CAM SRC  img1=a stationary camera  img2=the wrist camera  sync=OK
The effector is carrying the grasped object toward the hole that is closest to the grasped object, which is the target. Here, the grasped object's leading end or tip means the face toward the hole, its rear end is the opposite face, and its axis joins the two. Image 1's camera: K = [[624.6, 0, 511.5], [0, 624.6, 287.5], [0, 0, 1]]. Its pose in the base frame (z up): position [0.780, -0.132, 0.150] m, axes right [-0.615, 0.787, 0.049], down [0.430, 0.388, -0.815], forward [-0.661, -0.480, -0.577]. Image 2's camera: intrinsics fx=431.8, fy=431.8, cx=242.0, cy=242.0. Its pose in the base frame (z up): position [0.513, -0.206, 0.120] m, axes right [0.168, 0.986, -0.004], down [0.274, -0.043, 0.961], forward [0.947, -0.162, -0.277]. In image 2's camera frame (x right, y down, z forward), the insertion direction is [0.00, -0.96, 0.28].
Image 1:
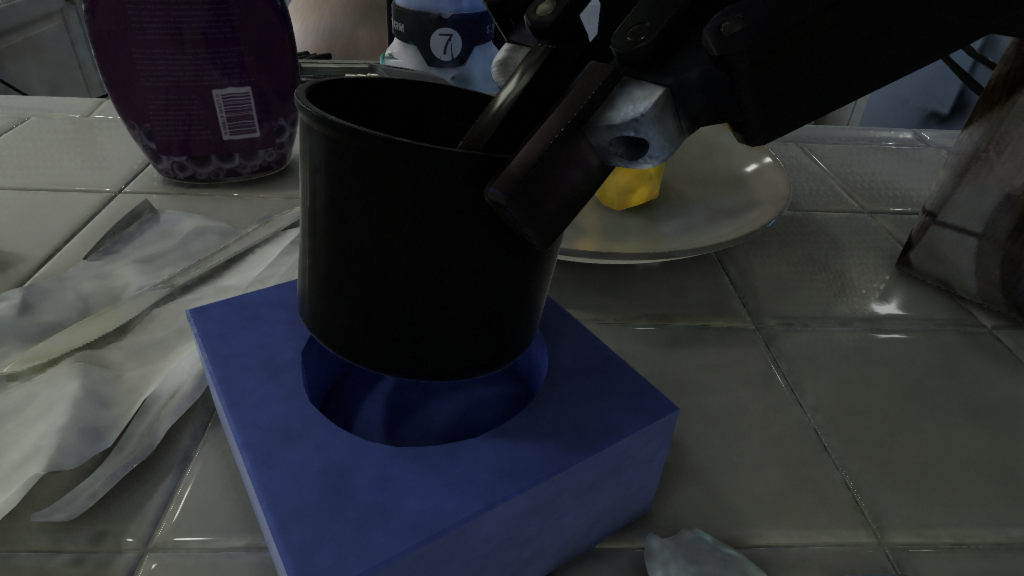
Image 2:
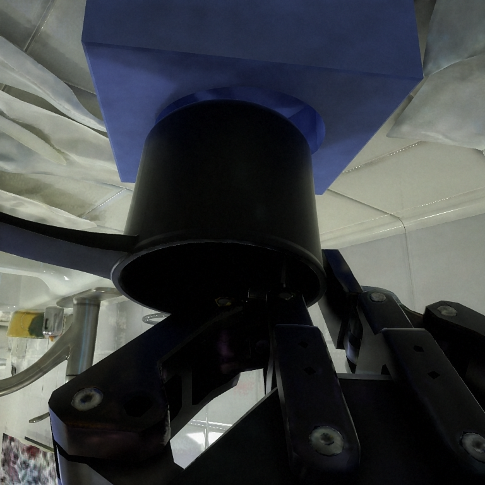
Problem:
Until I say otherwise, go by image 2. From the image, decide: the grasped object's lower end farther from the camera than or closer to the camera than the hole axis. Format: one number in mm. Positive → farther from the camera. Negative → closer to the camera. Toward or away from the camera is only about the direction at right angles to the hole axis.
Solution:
-1.0

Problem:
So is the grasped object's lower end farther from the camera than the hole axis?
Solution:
No

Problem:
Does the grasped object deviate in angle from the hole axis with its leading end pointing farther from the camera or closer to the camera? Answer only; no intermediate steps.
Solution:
Farther

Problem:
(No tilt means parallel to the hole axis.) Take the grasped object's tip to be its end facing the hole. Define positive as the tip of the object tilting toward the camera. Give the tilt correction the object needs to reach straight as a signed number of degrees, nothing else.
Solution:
12.7

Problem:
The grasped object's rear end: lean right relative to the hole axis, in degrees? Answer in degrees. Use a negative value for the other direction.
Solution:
-0.6
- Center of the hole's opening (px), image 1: (425, 351)
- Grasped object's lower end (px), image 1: (417, 318)
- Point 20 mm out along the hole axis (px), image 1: (423, 298)
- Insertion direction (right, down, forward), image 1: [-0.05, 0.82, 0.58]
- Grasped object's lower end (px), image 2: (227, 156)
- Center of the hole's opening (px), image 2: (239, 139)
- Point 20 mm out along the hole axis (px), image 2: (239, 181)
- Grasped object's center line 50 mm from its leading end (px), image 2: (224, 260)
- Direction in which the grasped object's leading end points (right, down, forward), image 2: [0.01, -0.88, 0.48]
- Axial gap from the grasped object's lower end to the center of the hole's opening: 8.9 mm
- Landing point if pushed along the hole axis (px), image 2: (227, 137)
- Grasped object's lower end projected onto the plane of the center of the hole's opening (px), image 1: (418, 340)
